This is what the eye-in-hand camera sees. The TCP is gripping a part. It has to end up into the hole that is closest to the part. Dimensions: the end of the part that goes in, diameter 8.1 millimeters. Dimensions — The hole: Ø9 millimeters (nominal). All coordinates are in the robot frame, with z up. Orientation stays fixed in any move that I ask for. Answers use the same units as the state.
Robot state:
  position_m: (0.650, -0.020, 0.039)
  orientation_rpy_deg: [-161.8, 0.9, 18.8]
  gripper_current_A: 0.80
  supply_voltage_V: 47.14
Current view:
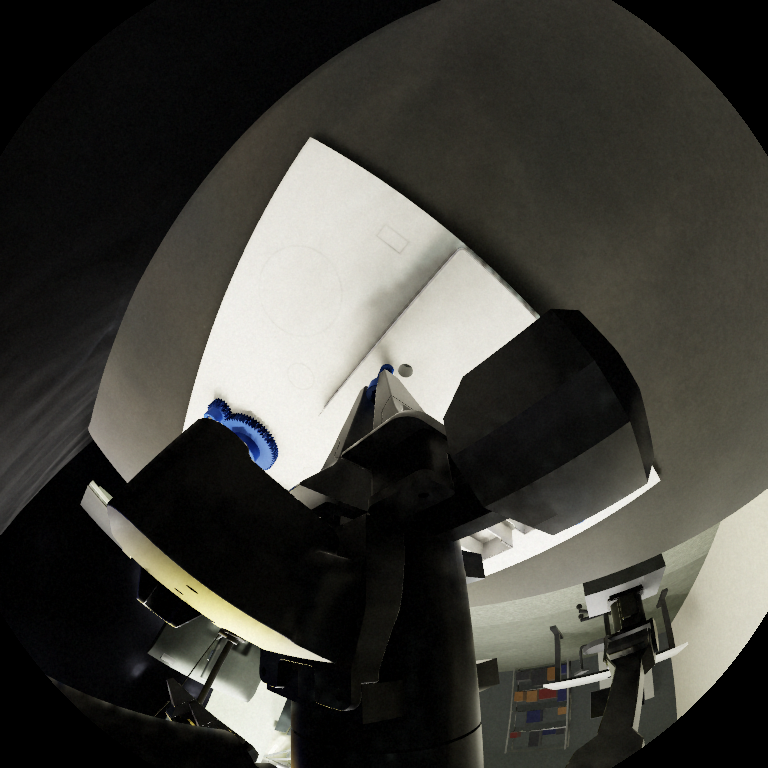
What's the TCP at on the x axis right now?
0.650
